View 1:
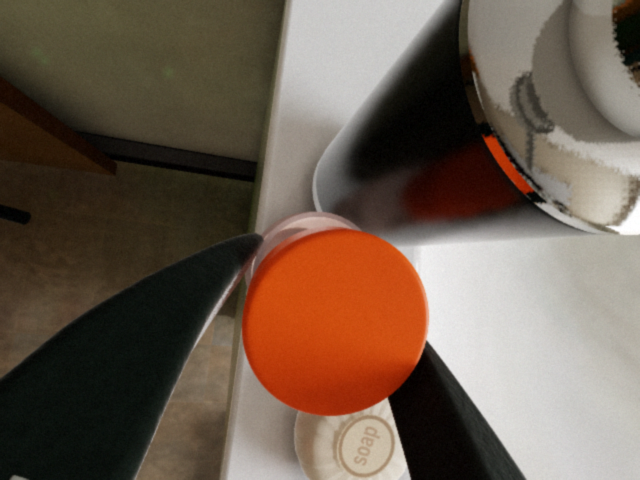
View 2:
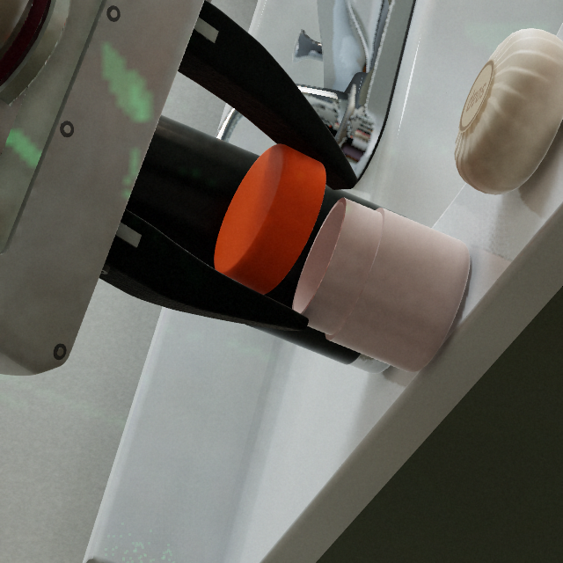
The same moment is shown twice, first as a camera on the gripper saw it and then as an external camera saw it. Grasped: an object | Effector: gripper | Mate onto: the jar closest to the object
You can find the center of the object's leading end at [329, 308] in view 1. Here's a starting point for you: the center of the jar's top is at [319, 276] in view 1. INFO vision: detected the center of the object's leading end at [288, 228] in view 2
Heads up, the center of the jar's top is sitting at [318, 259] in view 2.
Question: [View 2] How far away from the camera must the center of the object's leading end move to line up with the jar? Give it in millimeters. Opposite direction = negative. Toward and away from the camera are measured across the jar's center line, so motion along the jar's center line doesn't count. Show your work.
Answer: View 2: leading end at [288, 228], jar at [318, 259]
View 1: leading end at [329, 308], jar at [319, 276]
Let g be the gap along the axis, d the offset away from view 2's camera, and s the offset downward in view 2
s ≈ -6.4 mm
In view 2 it looks 14.7 mm out along the axis: 0.98 g + 0.17 d = 14.7
In view 1 it looks 9.3 mm across the axis (down is positive): -0.87 d - 0.5 s = 9.3
Solving: g = 16.2 mm, d = -7.0 mm
=> 7.0
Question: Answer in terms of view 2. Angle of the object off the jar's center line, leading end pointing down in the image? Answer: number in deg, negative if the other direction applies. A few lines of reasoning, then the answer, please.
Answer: Leading end at [288, 228]
10 mm back along its center line: [265, 217]
If it were straight, that would be at [264, 218]
The difference has a component of 1.3 px up in the image
At about 2.67 px/mm, that's 1.3 / 2.67 = 0.5 mm
Its tail end leans asin(0.5 / 10) = 3° that way, so its leading end points down in the image
=> 3
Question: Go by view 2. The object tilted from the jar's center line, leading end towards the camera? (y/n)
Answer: No
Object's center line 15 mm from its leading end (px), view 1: [338, 323]
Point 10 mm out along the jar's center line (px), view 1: [325, 278]
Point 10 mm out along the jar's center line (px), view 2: [294, 249]
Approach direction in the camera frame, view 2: [0.91, 0.37, 0.16]
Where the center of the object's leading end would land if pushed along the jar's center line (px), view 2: [327, 244]
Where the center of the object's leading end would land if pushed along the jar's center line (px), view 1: [318, 301]
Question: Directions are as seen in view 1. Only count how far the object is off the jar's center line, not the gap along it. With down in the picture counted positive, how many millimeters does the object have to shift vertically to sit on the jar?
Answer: -9.5 mm
